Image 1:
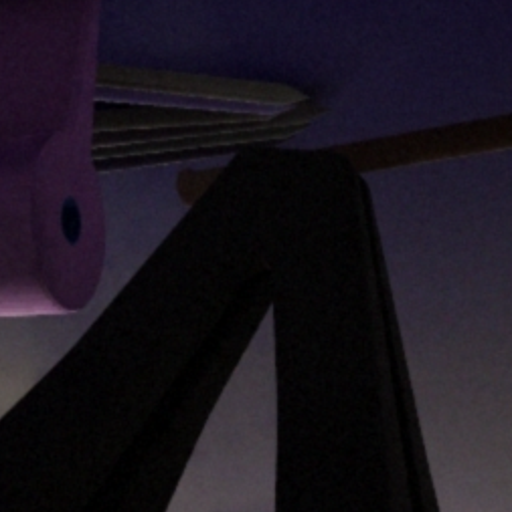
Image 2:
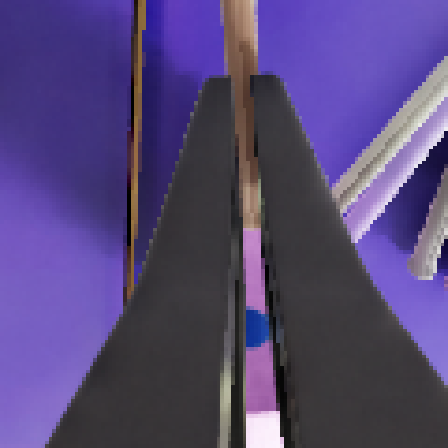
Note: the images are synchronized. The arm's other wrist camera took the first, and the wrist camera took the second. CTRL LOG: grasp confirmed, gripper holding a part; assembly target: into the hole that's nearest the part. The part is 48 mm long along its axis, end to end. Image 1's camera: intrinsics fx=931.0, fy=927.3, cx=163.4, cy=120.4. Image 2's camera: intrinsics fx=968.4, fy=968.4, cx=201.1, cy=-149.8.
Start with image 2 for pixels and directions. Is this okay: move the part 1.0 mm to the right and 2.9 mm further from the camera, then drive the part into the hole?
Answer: Not yet. That move goes the wrong way. Swing the part's tail end 8.5° to the right, pivoting on its leading end. Shift the part 1.0 mm to the right and 2.9 mm nearer to the camera. Then push it straight in.

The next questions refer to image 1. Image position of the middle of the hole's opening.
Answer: (71, 220)

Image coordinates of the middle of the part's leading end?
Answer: (183, 188)

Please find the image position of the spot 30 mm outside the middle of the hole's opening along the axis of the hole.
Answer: (291, 201)

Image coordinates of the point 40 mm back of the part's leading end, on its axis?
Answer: (503, 132)

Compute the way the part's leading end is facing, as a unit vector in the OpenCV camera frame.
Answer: [-0.88, 0.19, 0.43]

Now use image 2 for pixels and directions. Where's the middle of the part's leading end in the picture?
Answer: (252, 217)

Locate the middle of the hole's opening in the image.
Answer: (246, 327)

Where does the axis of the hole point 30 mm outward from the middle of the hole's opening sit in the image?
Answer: (270, 145)

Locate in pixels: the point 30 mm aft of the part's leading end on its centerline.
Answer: (238, 15)

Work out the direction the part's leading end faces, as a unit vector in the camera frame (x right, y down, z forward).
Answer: [0.08, 0.91, 0.40]

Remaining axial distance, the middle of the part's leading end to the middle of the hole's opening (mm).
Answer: 15.8 mm

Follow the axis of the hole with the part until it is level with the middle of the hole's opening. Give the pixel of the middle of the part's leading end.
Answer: (241, 307)

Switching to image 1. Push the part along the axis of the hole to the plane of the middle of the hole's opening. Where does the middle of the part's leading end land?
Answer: (71, 198)

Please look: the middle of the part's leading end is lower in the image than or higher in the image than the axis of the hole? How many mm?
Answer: Higher, 2.9 mm
